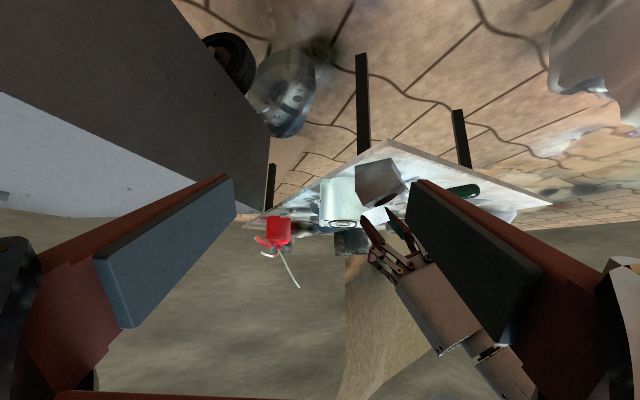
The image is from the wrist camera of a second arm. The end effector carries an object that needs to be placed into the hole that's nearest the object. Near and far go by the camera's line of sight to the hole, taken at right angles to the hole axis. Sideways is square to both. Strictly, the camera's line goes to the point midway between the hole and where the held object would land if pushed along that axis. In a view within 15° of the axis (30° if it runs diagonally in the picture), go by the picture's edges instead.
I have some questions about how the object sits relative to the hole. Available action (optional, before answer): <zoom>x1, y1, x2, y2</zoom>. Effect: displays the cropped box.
<zoom>310, 150, 410, 250</zoom>
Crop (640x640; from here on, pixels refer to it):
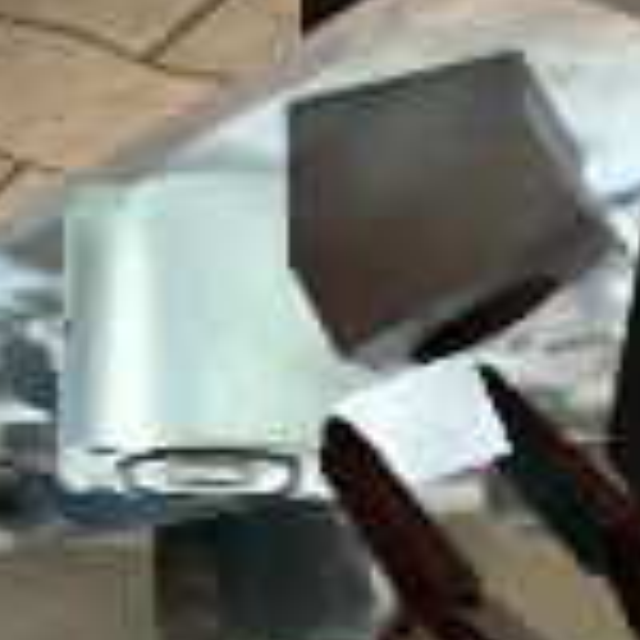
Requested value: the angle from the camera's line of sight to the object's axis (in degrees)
86
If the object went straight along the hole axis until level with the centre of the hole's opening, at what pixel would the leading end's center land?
(394, 366)
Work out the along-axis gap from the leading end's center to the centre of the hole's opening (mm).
4
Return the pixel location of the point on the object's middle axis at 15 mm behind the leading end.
(423, 432)
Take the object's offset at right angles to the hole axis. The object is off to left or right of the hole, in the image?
Left
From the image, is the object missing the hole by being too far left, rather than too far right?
Yes
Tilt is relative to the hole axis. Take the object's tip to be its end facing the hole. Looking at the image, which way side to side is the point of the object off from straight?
Right
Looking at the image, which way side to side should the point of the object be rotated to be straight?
Left
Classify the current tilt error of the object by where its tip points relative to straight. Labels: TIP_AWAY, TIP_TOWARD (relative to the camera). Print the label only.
TIP_TOWARD
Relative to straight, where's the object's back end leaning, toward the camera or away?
It's leaning away from the camera.
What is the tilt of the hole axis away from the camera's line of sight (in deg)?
76
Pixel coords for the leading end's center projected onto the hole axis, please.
(491, 335)
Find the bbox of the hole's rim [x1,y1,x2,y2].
[412, 279, 556, 362]
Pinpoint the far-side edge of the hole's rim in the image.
(490, 339)
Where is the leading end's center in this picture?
(402, 379)
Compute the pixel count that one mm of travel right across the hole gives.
3.9
